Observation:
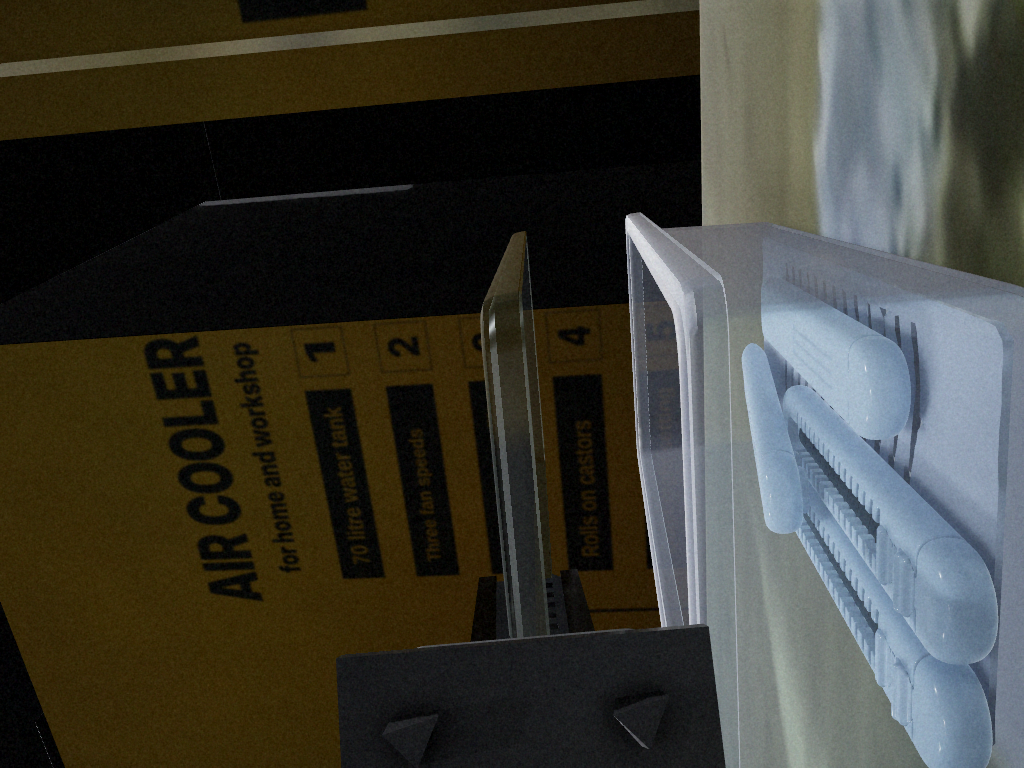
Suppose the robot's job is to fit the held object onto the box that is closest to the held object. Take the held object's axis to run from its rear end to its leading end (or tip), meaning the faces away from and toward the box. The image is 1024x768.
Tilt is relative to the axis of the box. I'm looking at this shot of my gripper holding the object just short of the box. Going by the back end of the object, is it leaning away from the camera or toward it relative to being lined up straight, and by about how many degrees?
Toward the camera, 4.2°
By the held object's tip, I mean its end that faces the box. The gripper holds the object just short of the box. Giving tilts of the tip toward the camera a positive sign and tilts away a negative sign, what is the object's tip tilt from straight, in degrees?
-4.2°
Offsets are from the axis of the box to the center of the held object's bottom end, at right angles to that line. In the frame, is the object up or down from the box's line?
It's up from the line in the frame.
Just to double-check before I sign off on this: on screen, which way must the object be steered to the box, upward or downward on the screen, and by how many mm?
Downward, 1 mm
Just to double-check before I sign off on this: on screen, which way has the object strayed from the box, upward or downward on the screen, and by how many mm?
Upward, 1 mm
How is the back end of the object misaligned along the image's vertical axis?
Tilted down
